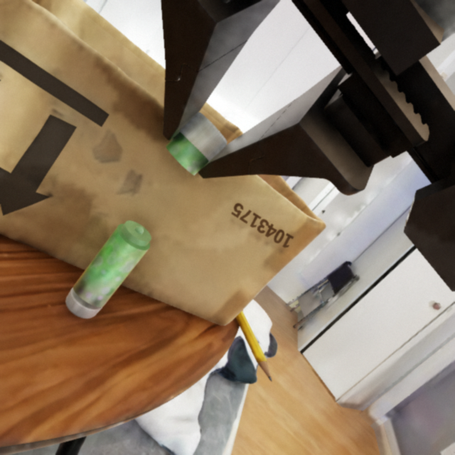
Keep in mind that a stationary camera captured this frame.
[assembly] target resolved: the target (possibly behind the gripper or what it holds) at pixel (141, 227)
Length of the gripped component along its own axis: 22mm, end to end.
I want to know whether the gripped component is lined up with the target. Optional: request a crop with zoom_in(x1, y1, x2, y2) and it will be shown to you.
zoom_in(70, 110, 250, 290)
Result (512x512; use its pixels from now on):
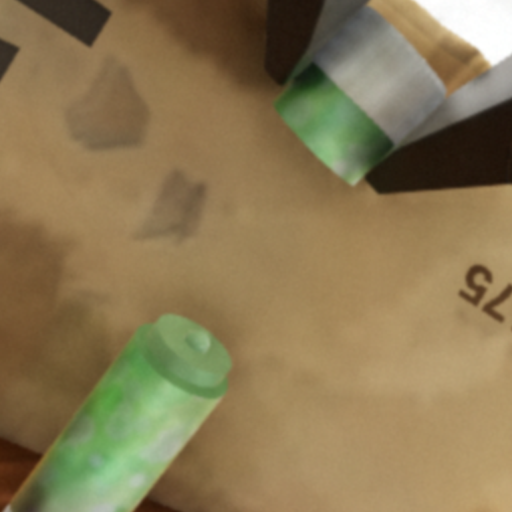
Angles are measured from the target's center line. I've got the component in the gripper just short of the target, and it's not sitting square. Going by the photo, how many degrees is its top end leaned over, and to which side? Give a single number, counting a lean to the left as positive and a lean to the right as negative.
-7°
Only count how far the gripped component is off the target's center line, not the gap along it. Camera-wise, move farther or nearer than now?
Nearer
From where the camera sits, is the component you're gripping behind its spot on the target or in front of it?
Behind
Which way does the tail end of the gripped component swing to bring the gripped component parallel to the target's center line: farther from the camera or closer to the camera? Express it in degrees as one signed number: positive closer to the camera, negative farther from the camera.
7
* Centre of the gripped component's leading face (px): (313, 144)
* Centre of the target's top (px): (202, 334)
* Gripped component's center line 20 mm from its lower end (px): (402, 56)
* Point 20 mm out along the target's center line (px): (271, 248)
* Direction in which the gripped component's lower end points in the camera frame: [-0.73, 0.67, 0.14]
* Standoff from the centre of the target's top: 37.6 mm
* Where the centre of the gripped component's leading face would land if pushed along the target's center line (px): (182, 311)
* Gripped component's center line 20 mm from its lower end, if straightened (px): (390, 46)
